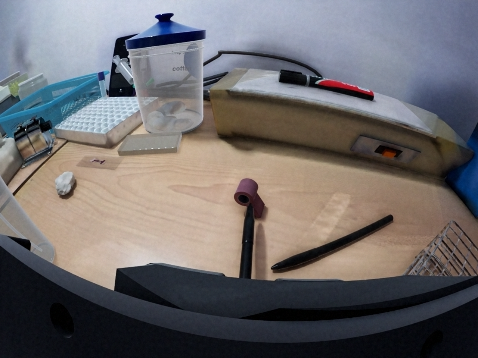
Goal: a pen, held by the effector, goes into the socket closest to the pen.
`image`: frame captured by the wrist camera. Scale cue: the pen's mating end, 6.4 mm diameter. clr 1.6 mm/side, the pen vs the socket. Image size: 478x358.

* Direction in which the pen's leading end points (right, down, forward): [0.08, -0.60, 0.79]

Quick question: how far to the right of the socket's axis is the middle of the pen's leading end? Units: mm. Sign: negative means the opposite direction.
7
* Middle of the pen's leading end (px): (250, 203)

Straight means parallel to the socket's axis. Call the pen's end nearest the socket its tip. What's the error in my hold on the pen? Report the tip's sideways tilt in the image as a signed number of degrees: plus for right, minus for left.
-11°

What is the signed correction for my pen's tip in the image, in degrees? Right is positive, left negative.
11°
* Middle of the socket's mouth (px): (243, 199)

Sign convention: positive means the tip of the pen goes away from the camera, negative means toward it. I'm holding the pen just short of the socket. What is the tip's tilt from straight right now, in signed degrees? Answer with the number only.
6

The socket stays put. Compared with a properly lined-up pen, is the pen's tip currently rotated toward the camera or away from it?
The tip is rotated 6° away from the camera.
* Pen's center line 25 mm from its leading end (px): (249, 226)
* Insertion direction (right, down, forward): [0.29, -0.63, 0.73]
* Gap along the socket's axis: 2 mm
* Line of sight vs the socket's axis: 48°
